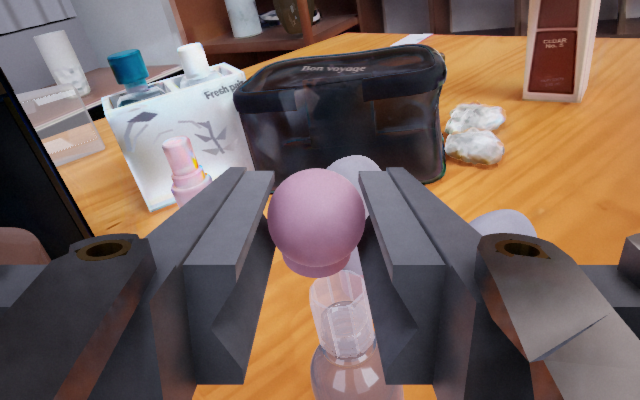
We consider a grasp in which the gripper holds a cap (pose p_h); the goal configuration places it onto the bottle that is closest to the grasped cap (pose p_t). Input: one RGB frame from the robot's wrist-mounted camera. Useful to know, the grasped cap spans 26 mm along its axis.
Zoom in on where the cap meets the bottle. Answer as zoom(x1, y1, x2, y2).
zoom(210, 150, 450, 390)
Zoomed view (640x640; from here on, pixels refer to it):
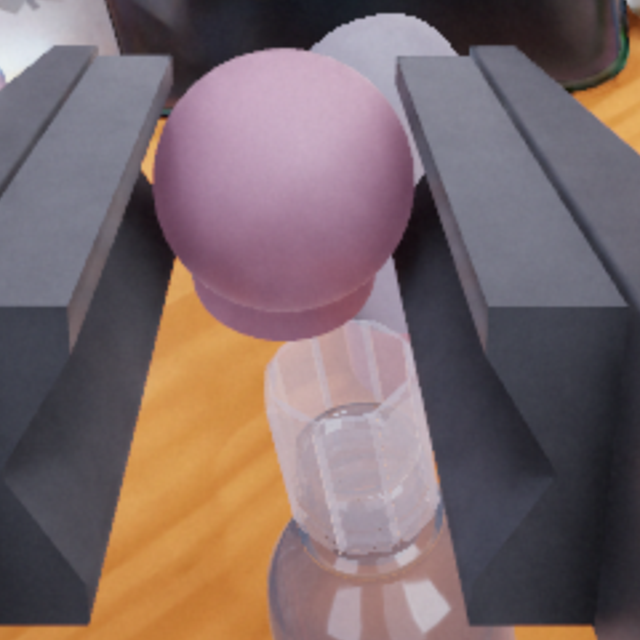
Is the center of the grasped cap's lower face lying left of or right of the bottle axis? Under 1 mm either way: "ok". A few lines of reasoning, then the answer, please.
Bottom at (283, 269), bottle at (339, 368)
Gap along the axis ≈ 16.3 mm
Pushed straight on, it lands at (309, 382)
Its miss has a component of 32.5 px left
Scale that way ≈ 8.87 px/mm
Offset = 32.5 / 8.87 = 3.7 mm
Answer: Left
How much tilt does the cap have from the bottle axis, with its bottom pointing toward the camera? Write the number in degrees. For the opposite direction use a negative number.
-11
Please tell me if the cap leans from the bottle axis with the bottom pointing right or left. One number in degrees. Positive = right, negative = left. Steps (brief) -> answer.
Bottom at (283, 269)
20 mm back along its center line: (283, 125)
If it were straight, that would be at (246, 106)
The difference has a component of 32.3 px right
At about 10.6 px/mm, that's 32.3 / 10.6 = 3.0 mm
Its top leans asin(3.0 / 20) = 9° that way, so its bottom points left
Answer: -9
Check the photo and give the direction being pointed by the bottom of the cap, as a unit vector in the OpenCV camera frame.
[0.00, 0.75, 0.66]
